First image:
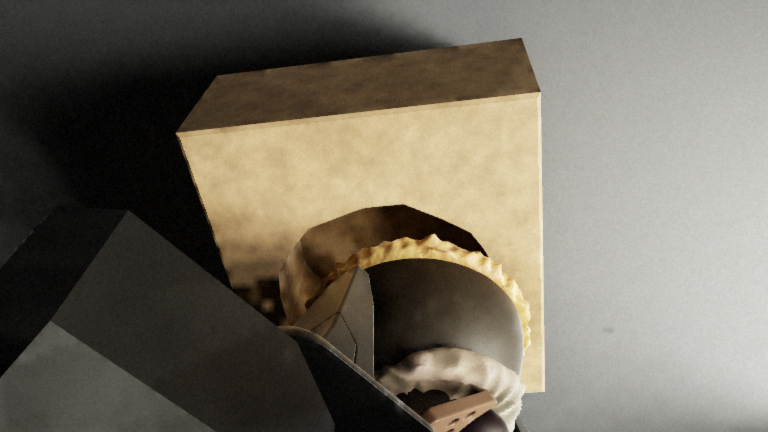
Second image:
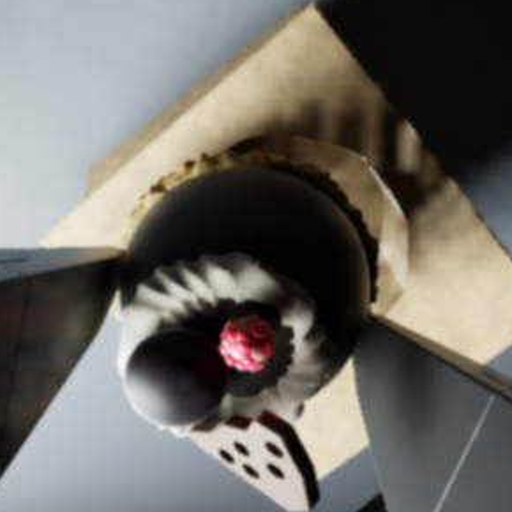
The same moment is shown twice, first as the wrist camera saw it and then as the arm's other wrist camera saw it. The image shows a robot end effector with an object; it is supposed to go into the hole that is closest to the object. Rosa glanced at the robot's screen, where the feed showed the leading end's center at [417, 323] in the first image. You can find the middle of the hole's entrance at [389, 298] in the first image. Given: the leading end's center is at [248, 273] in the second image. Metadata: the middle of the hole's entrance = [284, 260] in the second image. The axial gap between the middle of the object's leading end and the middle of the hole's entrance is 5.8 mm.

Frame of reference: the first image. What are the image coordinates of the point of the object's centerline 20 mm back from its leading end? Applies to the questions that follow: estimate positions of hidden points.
[419, 374]

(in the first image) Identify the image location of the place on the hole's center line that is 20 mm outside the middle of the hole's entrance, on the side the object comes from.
[385, 348]

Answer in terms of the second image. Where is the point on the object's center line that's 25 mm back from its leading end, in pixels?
[243, 326]

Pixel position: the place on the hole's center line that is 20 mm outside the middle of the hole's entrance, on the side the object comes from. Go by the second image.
[288, 294]

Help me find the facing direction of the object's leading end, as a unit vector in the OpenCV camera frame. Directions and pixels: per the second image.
[0.00, -0.29, 0.96]

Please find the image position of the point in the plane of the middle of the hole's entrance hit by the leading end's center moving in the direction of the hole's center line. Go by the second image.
[248, 265]

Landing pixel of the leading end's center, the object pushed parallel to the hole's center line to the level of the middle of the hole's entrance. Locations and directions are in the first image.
[418, 309]

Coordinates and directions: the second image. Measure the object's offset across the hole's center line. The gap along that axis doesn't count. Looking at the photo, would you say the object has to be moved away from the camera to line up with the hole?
No

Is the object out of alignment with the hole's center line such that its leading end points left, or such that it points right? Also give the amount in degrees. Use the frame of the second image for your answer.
1.2° right

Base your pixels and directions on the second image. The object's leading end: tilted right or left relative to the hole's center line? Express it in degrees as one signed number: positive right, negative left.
1.2

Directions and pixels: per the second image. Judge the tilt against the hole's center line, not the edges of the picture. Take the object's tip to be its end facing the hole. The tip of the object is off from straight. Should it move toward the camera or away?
away

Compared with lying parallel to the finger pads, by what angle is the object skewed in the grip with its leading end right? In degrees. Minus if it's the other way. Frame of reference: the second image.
1.1
